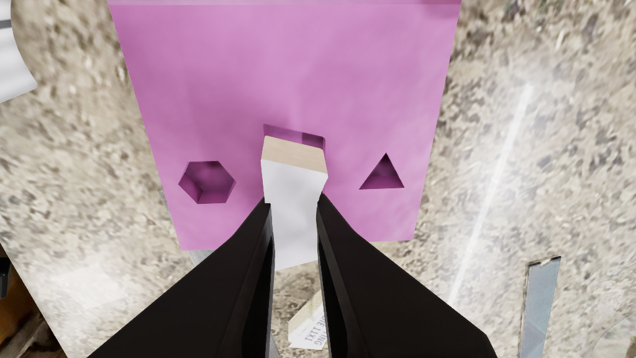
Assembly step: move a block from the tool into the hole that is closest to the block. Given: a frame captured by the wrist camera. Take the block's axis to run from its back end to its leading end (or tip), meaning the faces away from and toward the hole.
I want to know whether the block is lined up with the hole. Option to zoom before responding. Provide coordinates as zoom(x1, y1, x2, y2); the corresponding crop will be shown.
zoom(200, 40, 430, 270)
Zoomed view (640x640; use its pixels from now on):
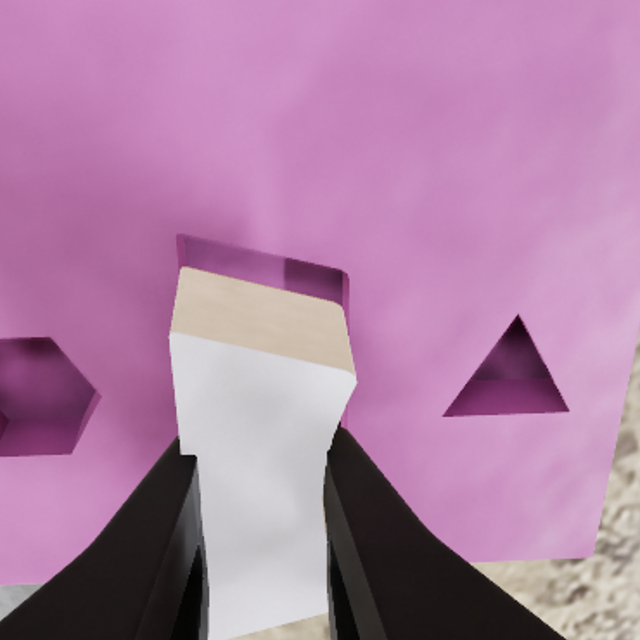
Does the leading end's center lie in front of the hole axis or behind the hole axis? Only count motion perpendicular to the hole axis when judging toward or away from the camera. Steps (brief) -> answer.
Leading end at [268, 422], hole at [269, 390]
Gap along the axis ≈ 12.2 mm
Pushed straight in, it lands at [267, 378]
Its miss has a component of 12.0 px toward the viewer
Scale that way ≈ 5.6 px/mm
Offset = 12.0 / 5.6 = 2.1 mm
Answer: in front
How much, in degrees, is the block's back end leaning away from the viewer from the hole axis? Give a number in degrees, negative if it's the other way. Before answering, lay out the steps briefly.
If it were straight, the block would be seen about 33° from end-on
It's seen about 34° from end-on
Its back end leans 34 - 33 = 1° away from the viewer, so its leading end points toward the viewer
Answer: 1
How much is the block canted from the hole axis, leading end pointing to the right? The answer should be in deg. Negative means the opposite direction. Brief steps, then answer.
Leading end at [268, 422]
10 mm back along its center line: [270, 465]
If it were straight, that would be at [269, 464]
The difference has a component of 0.1 px to the right
At about 7.64 px/mm, that's 0.1 / 7.64 = 0.0 mm
Its back end leans asin(0.0 / 10) = 0° that way
Answer: 0
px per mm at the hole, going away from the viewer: 5.6
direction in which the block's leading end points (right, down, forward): [-0.07, -0.52, 0.85]
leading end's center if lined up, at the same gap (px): [270, 435]
